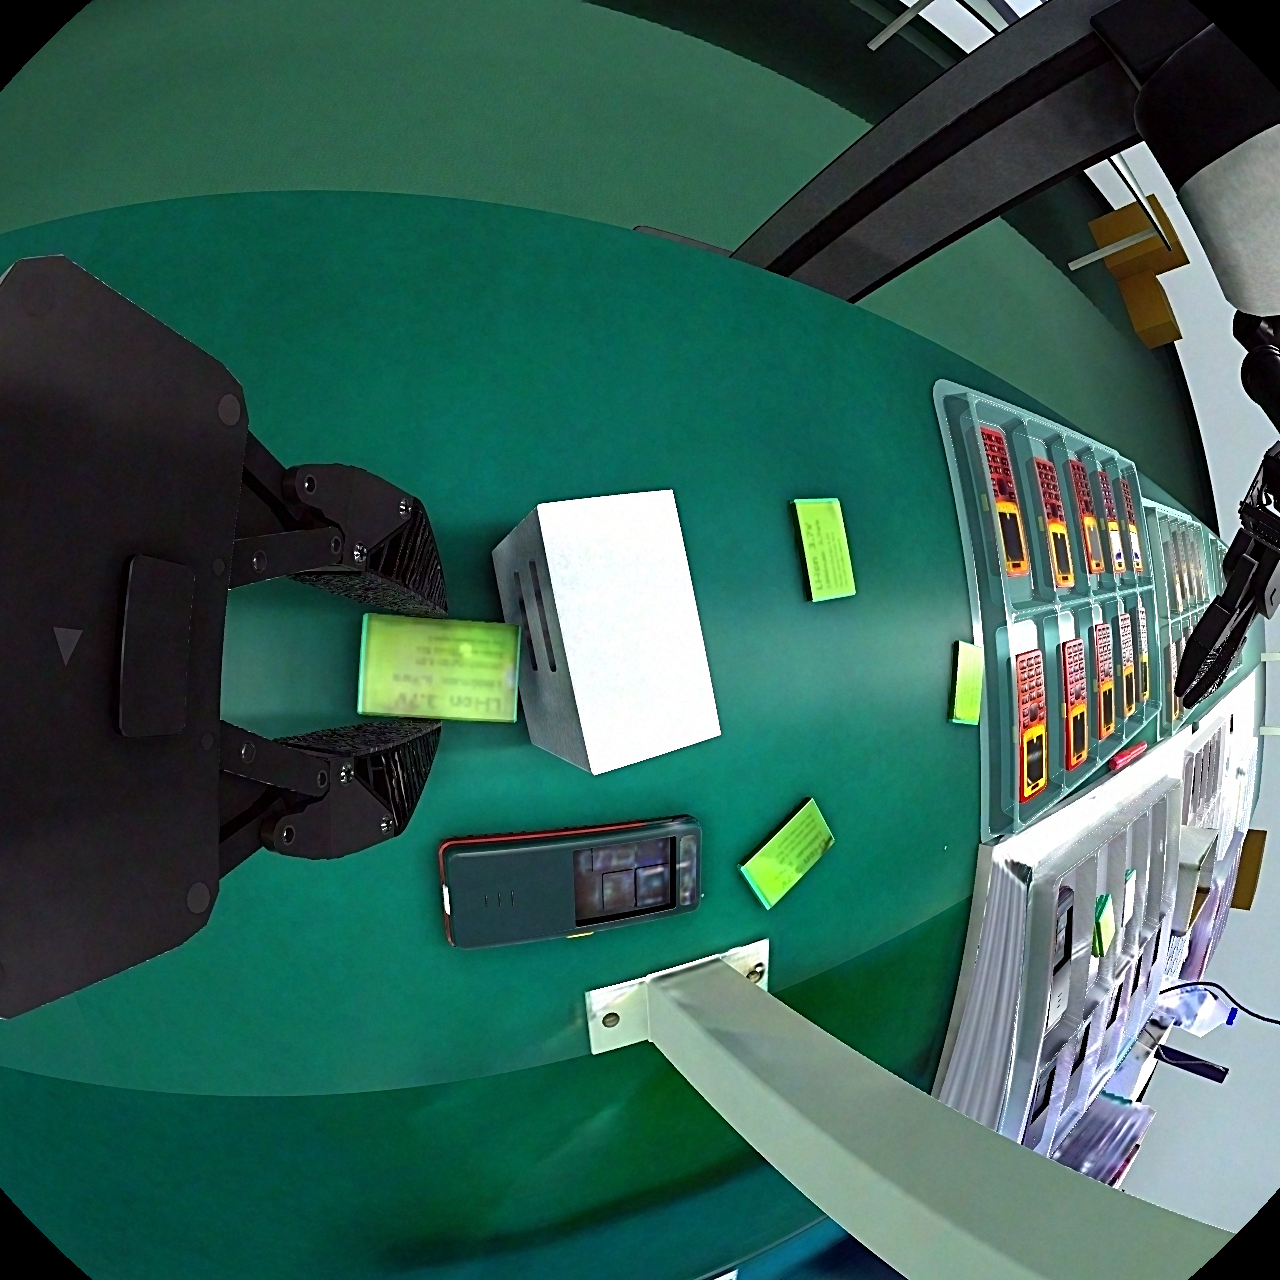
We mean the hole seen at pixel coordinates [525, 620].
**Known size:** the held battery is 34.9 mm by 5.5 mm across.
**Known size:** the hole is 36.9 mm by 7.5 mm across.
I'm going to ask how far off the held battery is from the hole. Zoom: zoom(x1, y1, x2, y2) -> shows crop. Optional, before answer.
zoom(340, 510, 710, 880)
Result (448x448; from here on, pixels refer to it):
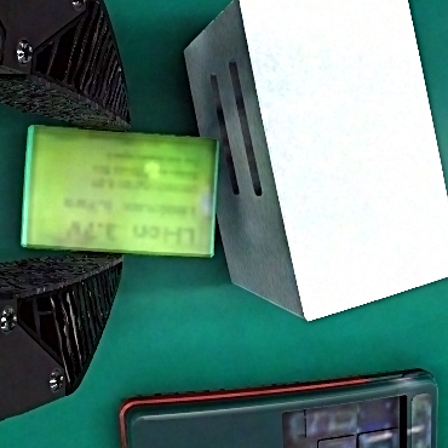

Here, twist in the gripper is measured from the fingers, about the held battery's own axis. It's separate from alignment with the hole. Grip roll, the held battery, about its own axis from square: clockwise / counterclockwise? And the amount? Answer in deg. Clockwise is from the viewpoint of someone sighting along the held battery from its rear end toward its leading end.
1° counterclockwise

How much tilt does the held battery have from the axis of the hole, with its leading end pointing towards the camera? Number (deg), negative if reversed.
5

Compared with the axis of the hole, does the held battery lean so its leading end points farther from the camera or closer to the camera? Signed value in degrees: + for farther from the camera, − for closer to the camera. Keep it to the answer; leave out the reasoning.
-5

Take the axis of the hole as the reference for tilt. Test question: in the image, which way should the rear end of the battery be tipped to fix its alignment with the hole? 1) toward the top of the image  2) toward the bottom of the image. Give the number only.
2

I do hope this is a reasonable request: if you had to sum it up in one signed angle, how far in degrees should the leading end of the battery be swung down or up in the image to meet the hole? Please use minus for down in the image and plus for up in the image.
+16°

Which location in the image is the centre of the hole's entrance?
[224, 133]

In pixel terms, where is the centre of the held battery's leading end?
[215, 198]

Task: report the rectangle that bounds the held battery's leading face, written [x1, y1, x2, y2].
[211, 138, 220, 258]

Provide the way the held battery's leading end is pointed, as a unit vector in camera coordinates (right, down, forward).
[0.94, 0.07, 0.33]

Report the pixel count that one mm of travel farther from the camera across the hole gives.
0.8

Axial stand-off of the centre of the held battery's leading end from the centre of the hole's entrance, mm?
6.8 mm

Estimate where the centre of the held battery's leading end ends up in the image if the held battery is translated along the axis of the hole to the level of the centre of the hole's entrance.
[237, 193]

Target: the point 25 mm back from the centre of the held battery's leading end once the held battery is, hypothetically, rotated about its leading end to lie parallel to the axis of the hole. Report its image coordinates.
[132, 217]
